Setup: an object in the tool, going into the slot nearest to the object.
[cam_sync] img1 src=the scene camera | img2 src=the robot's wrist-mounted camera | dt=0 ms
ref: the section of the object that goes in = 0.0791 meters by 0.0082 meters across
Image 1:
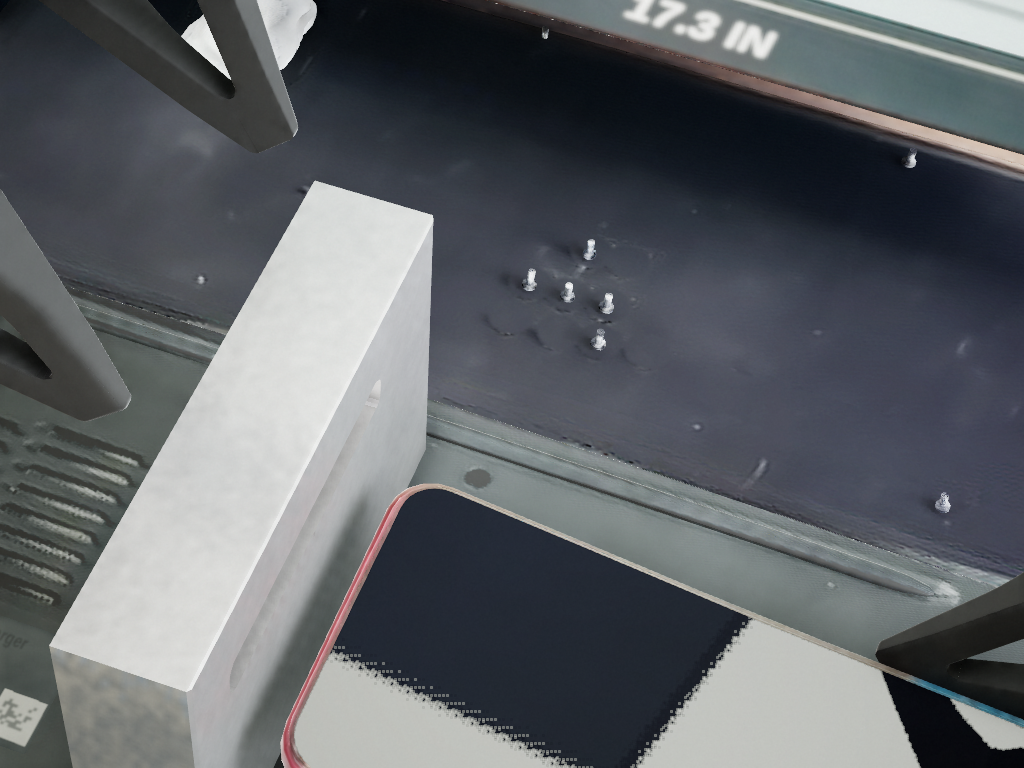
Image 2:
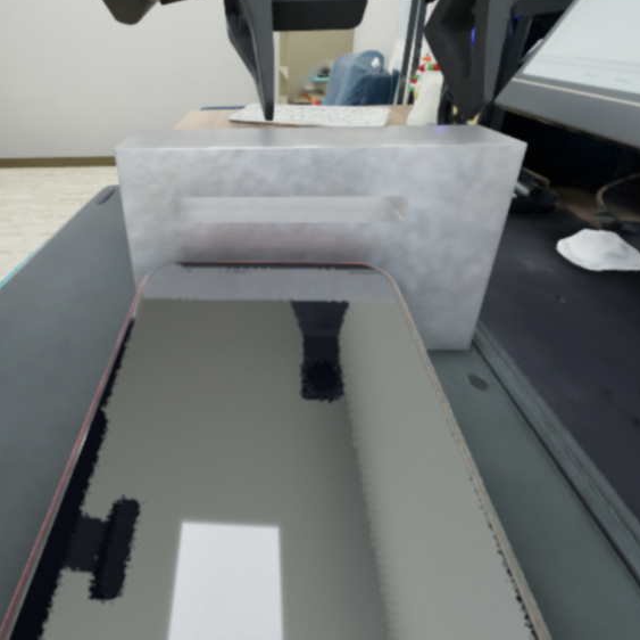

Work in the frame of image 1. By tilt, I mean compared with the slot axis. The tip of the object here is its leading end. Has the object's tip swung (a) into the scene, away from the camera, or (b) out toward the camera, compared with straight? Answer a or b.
b

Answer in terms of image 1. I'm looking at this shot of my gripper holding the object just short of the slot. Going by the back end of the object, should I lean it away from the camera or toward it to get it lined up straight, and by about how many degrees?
Toward the camera, 7°

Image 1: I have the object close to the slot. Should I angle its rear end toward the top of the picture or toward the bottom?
Top

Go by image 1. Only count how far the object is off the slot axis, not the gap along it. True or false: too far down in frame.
True

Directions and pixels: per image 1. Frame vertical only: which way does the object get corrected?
Toward the top

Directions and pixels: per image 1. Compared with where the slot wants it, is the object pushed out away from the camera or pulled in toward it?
Pushed out
